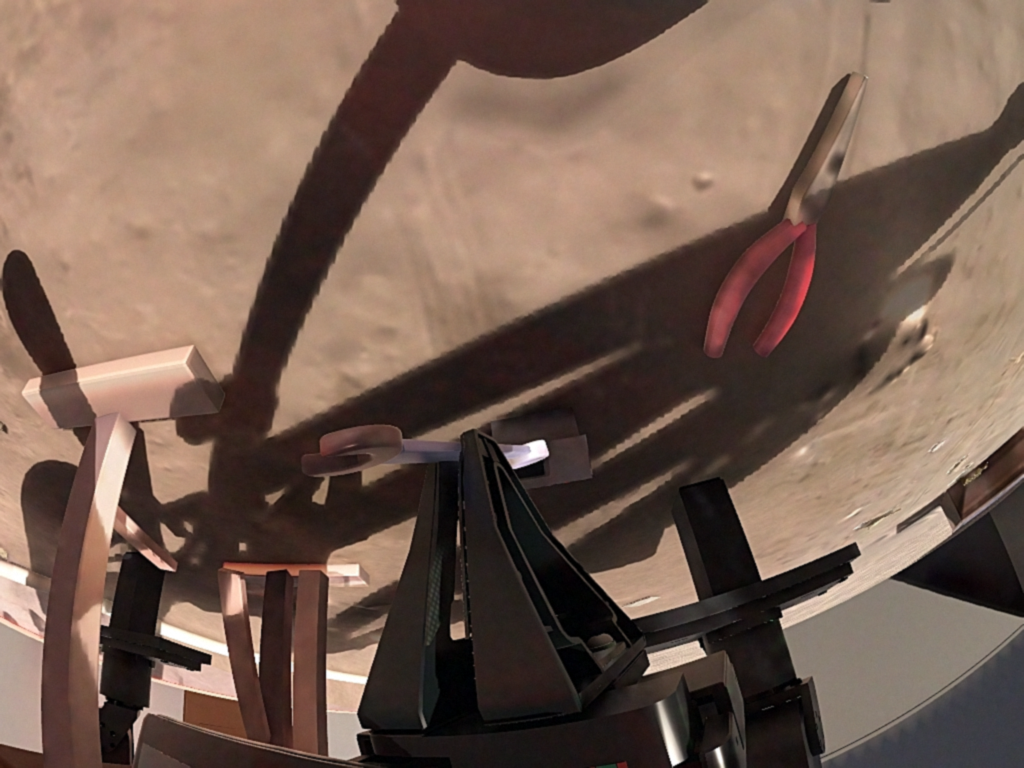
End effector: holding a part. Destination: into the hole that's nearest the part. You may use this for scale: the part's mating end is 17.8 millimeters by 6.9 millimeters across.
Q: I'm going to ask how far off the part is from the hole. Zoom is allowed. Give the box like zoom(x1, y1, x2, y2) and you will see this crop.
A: zoom(470, 400, 580, 510)
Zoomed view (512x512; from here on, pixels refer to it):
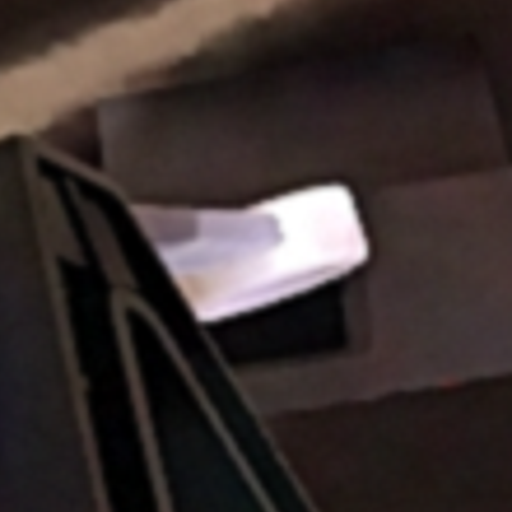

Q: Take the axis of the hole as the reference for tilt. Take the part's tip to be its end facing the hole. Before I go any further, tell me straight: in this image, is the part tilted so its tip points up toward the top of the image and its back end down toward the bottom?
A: Yes

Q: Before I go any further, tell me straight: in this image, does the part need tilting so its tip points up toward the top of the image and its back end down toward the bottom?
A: No

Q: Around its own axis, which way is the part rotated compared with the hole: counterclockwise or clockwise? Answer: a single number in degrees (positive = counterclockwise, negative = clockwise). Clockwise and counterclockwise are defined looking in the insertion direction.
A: 11.4

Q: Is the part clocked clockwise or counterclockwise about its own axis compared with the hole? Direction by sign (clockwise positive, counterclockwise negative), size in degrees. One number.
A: -11.4

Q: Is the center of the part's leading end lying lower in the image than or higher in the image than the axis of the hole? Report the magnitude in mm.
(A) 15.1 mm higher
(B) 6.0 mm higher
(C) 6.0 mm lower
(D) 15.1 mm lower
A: B

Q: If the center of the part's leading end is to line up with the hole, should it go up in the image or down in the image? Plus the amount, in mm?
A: 6.0 mm down

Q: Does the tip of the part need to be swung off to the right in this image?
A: No.

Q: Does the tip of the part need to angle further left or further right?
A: Further left

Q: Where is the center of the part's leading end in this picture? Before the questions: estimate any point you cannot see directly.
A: x=301, y=253

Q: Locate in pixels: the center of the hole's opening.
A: x=254, y=321

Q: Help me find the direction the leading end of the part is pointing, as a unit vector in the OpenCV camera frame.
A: [0.38, 0.14, 0.91]

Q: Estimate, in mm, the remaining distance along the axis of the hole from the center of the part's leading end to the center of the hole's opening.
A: Can't tell exactly from nearly end-on: roughly 6 to 28 mm. A look from the side would help.

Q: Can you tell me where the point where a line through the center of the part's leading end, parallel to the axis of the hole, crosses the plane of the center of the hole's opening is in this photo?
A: x=300, y=261
